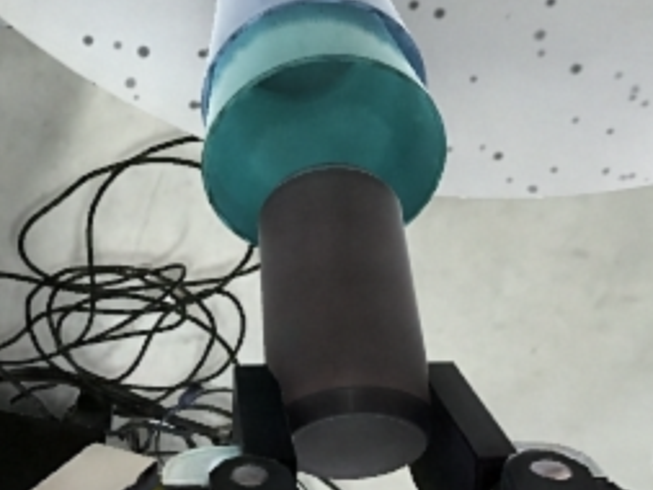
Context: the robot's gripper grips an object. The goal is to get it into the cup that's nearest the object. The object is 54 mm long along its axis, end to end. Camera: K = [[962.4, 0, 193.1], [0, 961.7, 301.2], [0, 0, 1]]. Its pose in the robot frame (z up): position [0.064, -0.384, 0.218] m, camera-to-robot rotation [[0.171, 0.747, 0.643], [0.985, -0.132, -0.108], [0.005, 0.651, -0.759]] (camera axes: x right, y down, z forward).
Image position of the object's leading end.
[327, 204]
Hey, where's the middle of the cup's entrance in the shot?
[323, 165]
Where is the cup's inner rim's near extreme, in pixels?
[303, 62]
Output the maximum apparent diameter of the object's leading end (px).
127
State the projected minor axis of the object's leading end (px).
84
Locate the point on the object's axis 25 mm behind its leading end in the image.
[338, 306]
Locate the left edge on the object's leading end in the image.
[265, 214]
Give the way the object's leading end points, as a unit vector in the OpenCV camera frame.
[0.00, -0.80, 0.60]
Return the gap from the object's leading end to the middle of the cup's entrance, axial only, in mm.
4.4
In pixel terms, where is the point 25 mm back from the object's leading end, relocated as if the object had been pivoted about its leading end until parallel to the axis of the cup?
[342, 285]
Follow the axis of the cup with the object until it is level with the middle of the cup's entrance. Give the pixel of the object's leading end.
[325, 192]
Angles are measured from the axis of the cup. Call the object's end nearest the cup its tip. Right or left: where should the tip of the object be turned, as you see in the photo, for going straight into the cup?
left
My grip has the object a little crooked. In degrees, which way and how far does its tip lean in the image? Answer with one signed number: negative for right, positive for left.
-3°
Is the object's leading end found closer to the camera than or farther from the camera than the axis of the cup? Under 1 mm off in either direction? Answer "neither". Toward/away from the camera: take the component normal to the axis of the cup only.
Farther
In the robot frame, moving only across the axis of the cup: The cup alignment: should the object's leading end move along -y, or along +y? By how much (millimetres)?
0.2 mm +y
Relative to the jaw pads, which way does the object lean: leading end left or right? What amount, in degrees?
1° right
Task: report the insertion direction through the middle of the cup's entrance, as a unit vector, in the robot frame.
[0.00, 0.00, -1.00]
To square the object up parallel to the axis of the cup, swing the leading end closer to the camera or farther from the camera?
Farther
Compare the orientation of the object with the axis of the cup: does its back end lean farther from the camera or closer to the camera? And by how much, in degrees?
12° farther
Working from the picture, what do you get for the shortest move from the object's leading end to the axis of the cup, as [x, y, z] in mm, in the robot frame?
[-6.4, 0.2, 0.0]
